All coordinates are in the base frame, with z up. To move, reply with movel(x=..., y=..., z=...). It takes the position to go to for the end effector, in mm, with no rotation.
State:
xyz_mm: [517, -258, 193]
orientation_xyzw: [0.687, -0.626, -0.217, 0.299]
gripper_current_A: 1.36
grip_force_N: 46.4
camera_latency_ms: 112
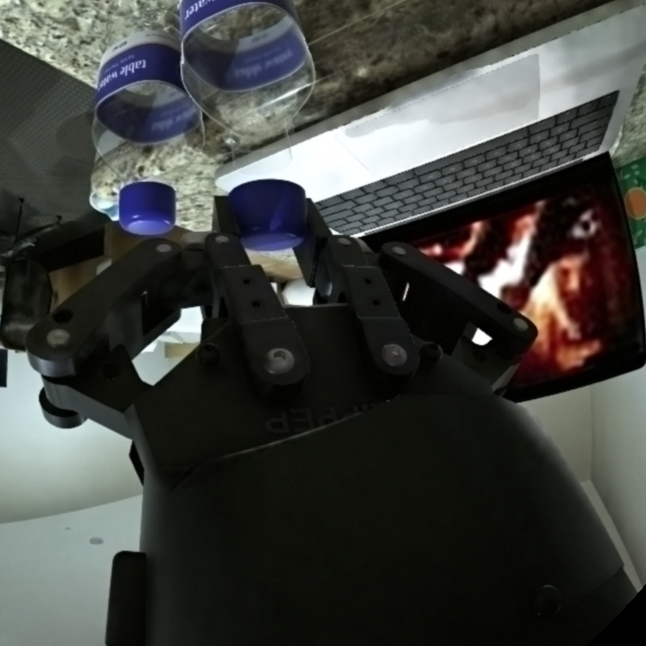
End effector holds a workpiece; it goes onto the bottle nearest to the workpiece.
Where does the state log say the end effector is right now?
[517, -258, 193]

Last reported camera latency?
112 ms
